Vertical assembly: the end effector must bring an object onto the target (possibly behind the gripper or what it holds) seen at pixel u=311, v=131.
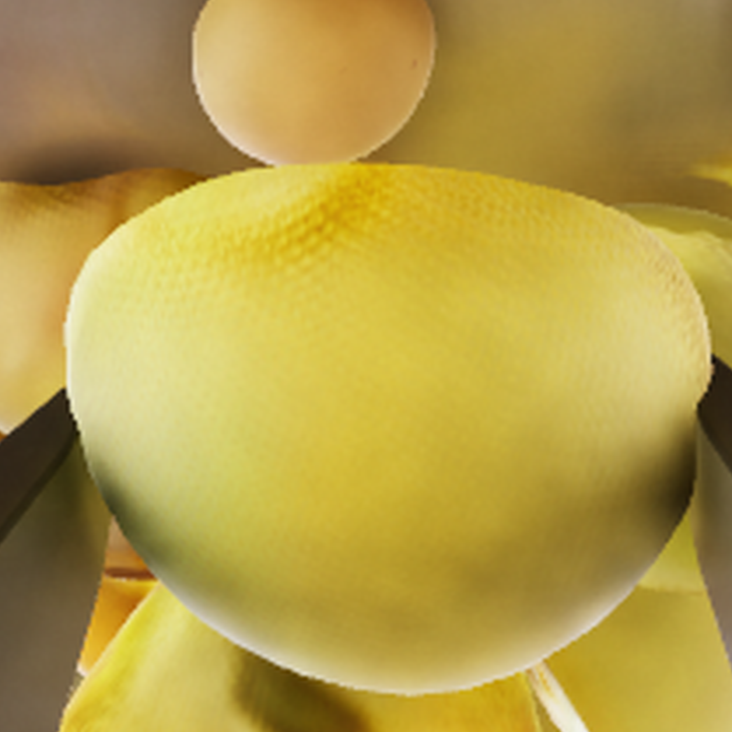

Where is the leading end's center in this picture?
(382, 352)
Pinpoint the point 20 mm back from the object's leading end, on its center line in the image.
(384, 533)
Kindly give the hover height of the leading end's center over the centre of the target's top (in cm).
3.2 cm
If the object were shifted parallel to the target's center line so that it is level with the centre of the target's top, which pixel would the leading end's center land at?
(377, 114)
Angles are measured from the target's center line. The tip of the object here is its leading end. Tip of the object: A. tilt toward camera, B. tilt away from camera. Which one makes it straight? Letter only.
A
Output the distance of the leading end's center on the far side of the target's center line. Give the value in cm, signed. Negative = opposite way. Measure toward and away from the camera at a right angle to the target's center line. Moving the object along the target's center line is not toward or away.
-0.3
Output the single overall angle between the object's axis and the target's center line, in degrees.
5°
